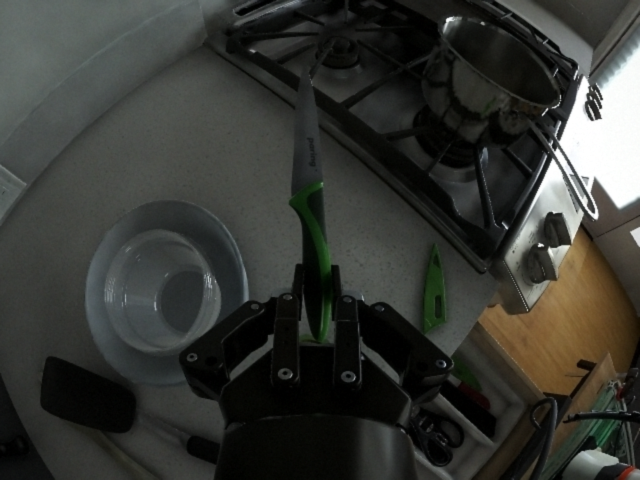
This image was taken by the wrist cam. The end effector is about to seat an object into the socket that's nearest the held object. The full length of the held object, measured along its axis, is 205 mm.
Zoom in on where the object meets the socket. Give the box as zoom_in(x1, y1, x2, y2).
zoom_in(260, 270, 380, 390)
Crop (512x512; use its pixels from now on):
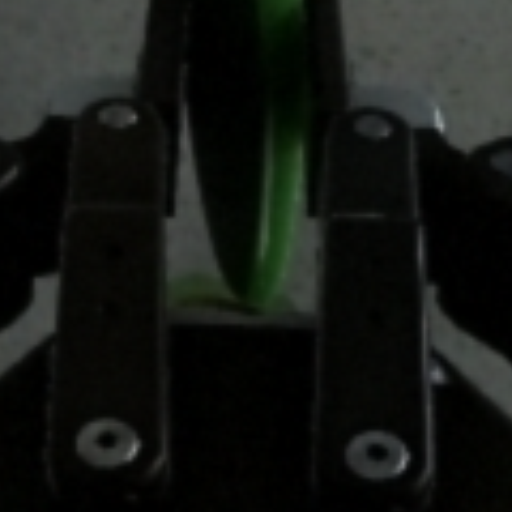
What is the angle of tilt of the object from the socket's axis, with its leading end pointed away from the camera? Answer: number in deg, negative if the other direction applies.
6
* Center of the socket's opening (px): [227, 323]
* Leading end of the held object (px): [256, 303]
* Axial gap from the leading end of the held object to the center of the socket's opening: 5 mm
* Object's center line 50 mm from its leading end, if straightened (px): [318, 50]
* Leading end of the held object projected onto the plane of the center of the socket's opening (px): [249, 327]
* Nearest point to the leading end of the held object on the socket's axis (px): [233, 299]
